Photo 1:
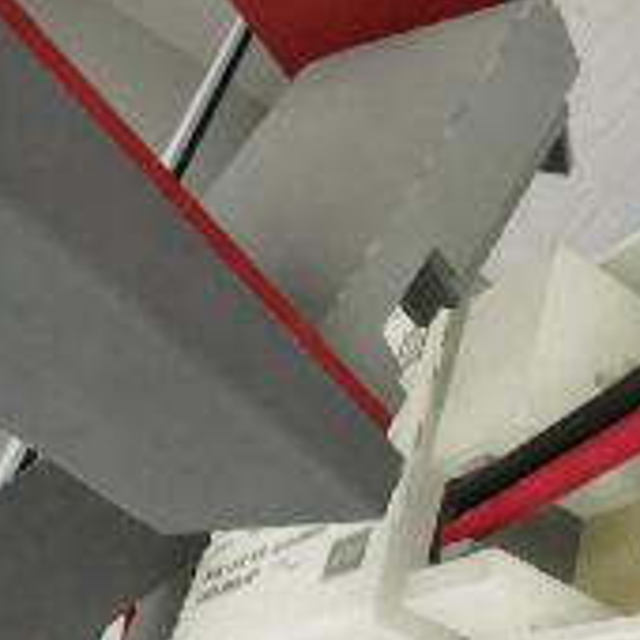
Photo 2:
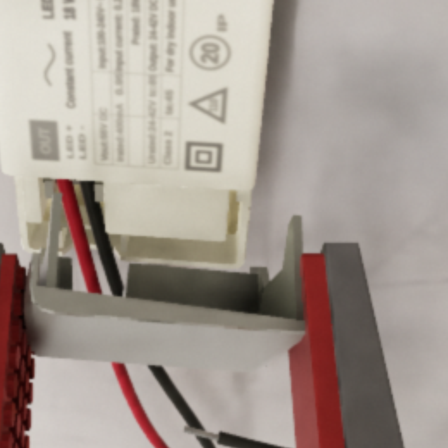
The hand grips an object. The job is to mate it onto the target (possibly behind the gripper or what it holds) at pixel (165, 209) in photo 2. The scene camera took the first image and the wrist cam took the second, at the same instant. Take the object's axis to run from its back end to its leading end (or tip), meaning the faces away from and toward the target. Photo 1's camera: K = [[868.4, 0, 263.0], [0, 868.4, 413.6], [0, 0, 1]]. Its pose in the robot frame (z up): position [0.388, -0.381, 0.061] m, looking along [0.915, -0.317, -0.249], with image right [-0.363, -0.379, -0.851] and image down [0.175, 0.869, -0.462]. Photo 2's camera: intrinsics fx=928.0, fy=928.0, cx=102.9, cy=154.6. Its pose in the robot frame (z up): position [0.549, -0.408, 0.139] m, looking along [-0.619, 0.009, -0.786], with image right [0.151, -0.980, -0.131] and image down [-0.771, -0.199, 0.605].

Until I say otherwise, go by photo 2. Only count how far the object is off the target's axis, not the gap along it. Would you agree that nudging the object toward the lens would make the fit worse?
Yes
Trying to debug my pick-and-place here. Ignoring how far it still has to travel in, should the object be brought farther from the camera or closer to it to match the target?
Farther
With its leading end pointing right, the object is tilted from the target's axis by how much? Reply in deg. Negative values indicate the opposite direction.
-6
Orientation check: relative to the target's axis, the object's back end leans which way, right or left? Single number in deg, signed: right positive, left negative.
6
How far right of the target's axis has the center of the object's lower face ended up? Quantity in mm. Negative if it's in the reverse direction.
0.1
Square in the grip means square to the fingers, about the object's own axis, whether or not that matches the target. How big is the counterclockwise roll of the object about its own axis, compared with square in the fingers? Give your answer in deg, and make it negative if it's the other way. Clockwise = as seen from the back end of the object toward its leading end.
-12
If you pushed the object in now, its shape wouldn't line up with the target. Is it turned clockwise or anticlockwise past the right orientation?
It's turned clockwise past it.
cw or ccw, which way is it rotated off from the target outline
cw
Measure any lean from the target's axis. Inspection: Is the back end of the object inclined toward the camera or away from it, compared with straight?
The back end is inclined 27° away from the camera.
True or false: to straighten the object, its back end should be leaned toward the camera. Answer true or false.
true
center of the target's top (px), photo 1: (493, 351)
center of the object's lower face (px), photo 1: (394, 316)
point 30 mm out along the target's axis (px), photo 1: (207, 176)
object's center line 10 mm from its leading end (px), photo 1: (341, 237)
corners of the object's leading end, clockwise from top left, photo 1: (391, 192), (578, 170), (400, 494), (218, 455)
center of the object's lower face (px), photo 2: (163, 231)
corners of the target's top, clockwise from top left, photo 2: (102, 174), (231, 182), (226, 243), (103, 234)
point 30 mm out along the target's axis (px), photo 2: (148, 354)
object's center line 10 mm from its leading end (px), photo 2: (162, 295)
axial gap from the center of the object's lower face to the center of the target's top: 8.8 mm
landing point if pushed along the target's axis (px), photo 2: (168, 193)
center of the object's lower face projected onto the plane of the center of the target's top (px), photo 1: (470, 362)
